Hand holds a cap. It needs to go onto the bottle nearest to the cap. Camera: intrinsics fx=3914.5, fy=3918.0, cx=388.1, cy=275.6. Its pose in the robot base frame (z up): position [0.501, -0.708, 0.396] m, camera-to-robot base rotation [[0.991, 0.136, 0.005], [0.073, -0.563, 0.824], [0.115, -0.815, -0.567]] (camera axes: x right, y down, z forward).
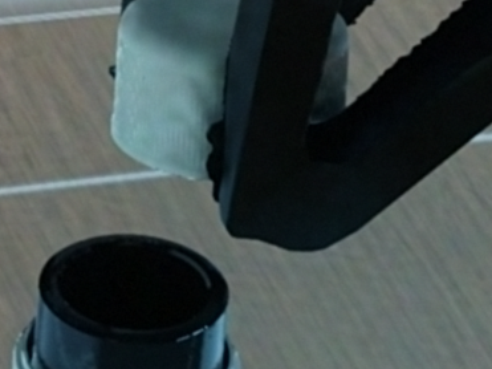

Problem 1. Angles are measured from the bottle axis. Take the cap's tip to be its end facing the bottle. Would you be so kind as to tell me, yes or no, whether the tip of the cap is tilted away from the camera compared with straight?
No

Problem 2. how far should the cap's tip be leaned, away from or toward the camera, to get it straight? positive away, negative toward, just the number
+9°

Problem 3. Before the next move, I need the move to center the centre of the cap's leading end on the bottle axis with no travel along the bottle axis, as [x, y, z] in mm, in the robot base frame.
[-9.4, -8.5, 0.0]

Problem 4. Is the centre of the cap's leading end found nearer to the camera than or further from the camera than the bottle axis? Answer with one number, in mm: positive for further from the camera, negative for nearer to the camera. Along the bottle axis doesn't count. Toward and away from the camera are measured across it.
8.0

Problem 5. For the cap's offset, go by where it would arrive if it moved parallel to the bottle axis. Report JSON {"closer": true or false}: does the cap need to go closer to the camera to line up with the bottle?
{"closer": true}

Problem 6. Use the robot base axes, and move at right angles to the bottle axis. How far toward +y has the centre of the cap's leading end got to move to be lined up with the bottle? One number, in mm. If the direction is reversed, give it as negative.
-8.5

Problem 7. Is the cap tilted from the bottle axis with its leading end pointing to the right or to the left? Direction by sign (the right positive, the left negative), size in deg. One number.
3

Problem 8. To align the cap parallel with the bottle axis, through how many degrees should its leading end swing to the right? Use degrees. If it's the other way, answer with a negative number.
-3

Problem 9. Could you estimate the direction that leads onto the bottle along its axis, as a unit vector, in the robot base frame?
[0.00, 0.00, -1.00]
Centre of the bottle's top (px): (134, 284)
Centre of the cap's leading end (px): (228, 135)
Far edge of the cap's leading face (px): (233, 89)
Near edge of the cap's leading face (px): (223, 184)
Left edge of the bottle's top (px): (38, 274)
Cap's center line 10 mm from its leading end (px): (232, 62)
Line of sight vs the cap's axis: 66°
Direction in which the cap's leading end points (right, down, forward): [-0.07, 0.90, 0.44]
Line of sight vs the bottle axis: 55°
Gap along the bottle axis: 18.7 mm
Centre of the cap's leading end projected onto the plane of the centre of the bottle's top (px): (215, 257)
